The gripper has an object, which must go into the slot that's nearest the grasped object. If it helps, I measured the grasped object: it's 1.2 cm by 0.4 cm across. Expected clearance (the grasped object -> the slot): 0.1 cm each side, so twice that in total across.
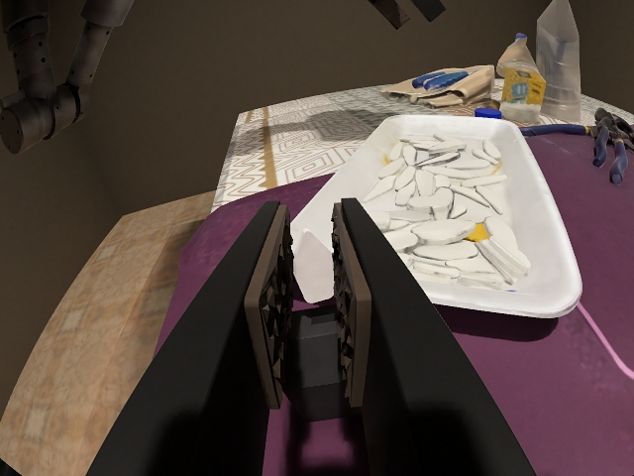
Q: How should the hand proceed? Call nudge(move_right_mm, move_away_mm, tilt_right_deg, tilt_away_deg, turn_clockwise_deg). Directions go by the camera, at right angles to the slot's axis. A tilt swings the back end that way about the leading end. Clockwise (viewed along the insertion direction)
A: nudge(3.2, 0.1, -1, 9, 9)

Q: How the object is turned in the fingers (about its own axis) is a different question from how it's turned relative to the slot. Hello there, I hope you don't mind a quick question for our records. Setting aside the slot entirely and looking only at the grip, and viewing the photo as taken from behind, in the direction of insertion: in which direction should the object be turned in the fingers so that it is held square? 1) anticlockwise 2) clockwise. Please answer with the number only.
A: 2
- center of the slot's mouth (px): (334, 317)
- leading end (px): (319, 298)
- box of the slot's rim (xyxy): [311, 309, 358, 324]
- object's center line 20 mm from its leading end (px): (308, 234)
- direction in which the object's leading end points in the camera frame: [0.16, 0.95, 0.26]
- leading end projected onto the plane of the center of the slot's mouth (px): (323, 319)
